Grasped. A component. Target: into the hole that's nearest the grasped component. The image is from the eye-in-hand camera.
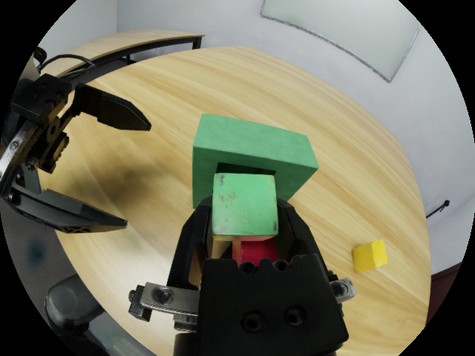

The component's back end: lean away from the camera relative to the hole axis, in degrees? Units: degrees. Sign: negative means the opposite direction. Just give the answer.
9
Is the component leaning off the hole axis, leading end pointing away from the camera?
no
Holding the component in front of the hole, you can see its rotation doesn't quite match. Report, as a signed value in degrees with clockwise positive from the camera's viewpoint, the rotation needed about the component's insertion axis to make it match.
+8 degrees
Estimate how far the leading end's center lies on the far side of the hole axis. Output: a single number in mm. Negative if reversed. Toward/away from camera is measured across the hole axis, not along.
-8
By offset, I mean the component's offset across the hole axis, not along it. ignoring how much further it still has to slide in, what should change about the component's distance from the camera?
make it farther
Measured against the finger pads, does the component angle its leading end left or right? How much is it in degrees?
0°
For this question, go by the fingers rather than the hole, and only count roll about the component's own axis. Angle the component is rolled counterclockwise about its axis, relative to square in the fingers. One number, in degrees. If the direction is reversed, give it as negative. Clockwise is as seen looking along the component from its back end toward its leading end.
-2
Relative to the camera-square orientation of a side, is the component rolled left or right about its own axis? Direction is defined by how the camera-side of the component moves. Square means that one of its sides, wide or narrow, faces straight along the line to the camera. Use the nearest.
right
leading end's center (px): (241,185)
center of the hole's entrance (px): (241,183)
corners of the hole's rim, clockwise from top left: (218,161), (277,171), (258,198), (211,192)
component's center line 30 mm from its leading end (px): (241,225)
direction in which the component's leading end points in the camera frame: [0.00, -0.90, 0.44]
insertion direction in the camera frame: [0.01, -0.82, 0.58]
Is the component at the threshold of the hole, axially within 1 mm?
no
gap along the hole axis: 8 mm
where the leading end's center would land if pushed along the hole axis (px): (241,177)
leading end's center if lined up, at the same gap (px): (241,191)
